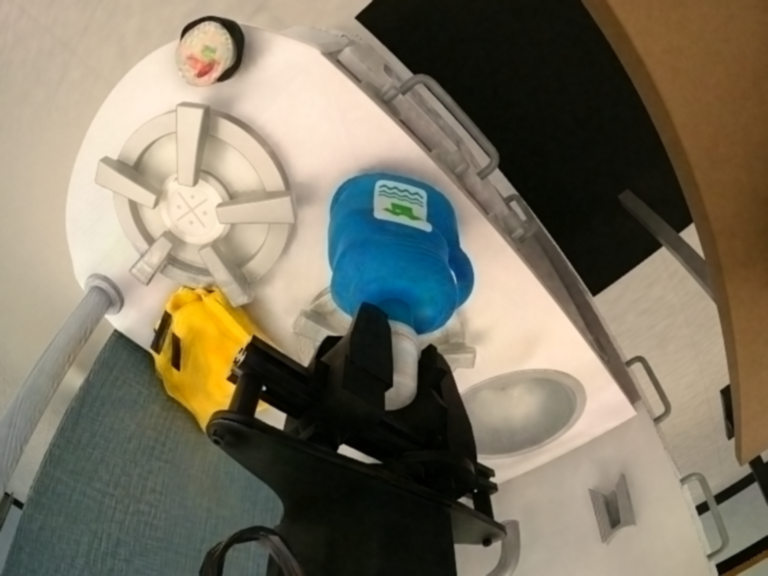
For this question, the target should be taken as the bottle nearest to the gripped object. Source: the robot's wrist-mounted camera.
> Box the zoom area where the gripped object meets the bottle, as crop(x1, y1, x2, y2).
crop(340, 290, 450, 400)
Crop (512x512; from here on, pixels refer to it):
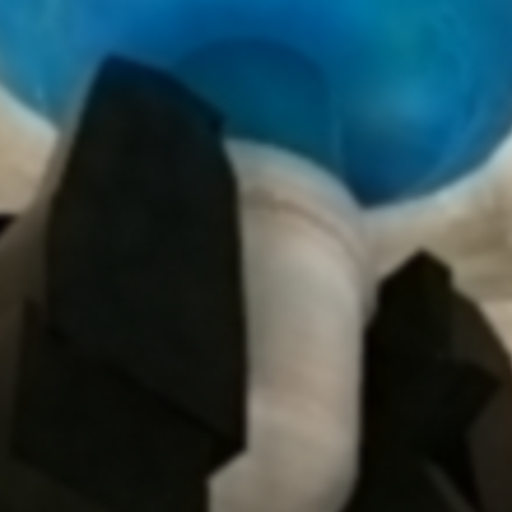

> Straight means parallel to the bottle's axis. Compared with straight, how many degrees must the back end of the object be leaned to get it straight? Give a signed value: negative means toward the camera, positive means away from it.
+3°

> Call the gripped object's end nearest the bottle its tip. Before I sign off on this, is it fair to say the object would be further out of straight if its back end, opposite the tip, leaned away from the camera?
No

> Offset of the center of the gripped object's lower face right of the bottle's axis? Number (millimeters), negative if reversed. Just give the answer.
-2.4

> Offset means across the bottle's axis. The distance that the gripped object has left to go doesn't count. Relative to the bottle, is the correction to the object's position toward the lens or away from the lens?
Toward the lens

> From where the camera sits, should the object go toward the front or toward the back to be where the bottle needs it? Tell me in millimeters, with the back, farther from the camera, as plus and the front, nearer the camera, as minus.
-3.7 mm

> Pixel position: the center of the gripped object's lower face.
[217, 257]

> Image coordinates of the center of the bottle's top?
[247, 208]

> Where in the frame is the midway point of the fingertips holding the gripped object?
[218, 255]

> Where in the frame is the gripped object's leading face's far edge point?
[219, 366]

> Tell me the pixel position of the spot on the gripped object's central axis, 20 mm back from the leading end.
[223, 440]

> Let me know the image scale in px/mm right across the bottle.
12.6

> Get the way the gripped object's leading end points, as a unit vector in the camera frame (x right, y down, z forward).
[-0.02, -0.55, 0.83]

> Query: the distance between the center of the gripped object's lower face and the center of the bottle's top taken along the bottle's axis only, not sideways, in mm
1.7 mm

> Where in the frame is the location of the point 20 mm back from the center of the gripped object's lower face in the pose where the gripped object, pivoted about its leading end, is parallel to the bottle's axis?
[216, 450]

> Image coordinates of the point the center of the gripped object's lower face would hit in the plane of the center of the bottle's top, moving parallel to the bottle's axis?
[217, 242]

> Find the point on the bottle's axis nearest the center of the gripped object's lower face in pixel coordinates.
[247, 223]
